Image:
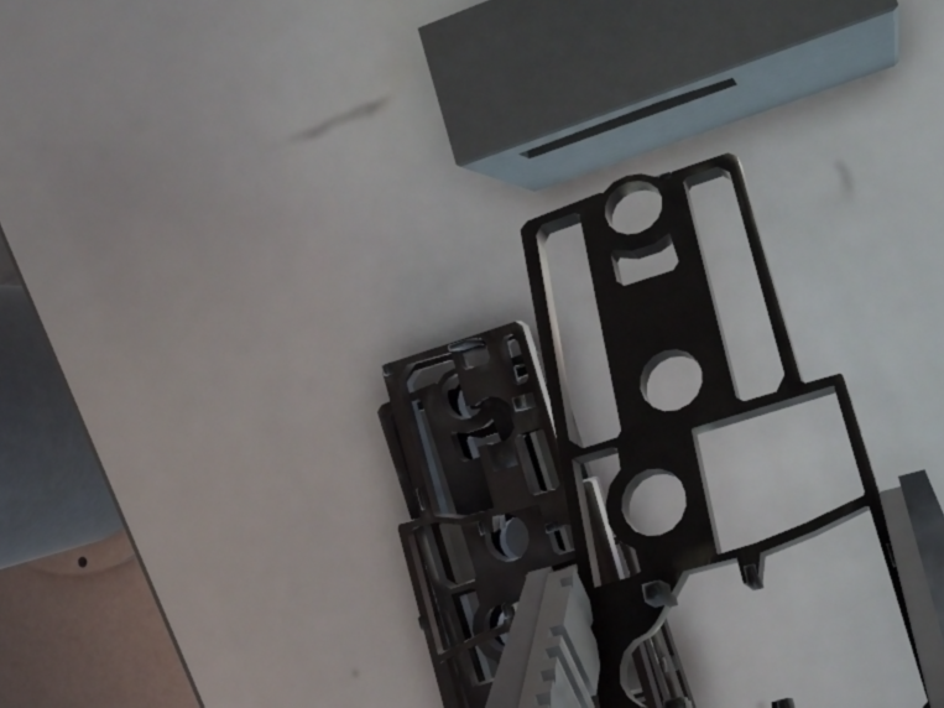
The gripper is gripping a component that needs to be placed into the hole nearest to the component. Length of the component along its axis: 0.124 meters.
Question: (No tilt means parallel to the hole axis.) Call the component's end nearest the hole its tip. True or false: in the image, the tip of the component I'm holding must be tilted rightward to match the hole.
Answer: False
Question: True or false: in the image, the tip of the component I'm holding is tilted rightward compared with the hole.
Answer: True
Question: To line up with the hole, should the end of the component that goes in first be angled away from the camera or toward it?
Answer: toward
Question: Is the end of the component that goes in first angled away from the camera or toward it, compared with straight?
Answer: away
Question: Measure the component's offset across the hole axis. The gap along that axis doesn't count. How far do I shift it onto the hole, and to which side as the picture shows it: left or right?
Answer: 3.4 mm to the right
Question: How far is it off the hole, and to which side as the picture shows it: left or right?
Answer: 3.4 mm to the left
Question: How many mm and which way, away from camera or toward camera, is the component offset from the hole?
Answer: 17.3 mm toward the camera.
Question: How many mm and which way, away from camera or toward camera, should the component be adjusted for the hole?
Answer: 17.3 mm away from the camera.
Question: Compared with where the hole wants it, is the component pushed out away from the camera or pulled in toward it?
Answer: Pulled in
